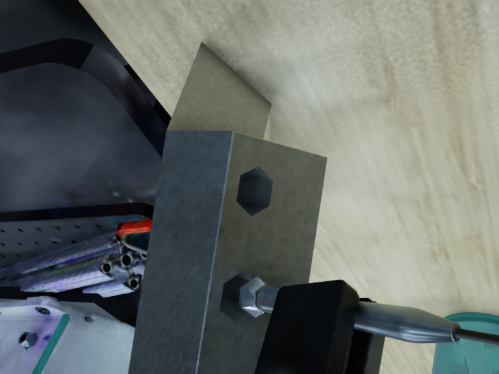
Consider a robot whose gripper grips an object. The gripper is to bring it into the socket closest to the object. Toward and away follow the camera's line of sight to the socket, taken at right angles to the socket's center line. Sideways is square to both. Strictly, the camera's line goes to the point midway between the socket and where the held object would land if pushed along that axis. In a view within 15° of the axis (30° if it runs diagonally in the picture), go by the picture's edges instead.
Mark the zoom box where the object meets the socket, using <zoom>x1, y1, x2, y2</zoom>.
<zoom>180, 220, 310, 350</zoom>
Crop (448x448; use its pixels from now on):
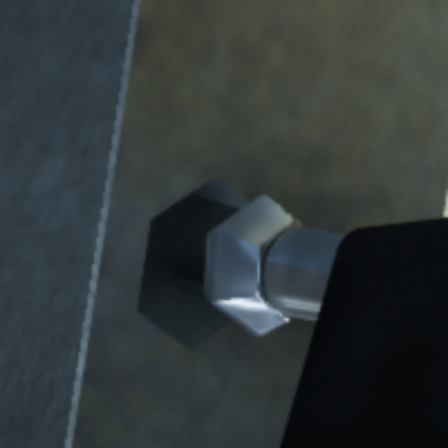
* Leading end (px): (239, 261)
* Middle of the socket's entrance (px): (204, 263)
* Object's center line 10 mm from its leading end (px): (311, 274)
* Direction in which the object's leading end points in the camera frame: [-0.62, 0.06, 0.78]
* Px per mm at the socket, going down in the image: 10.9
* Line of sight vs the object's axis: 39 deg
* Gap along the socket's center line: 6.7 mm
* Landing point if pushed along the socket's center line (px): (190, 243)
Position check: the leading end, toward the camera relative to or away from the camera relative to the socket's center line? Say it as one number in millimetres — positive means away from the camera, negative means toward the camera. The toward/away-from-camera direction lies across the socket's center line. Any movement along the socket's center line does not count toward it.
-2.6
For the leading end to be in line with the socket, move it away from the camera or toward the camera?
Away
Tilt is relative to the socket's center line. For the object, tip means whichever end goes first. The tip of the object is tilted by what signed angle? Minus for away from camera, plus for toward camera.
-8°
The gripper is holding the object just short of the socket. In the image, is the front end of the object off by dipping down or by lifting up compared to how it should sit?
down
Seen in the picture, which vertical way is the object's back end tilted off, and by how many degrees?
Up, 6°
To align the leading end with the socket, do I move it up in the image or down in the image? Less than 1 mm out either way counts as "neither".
Down
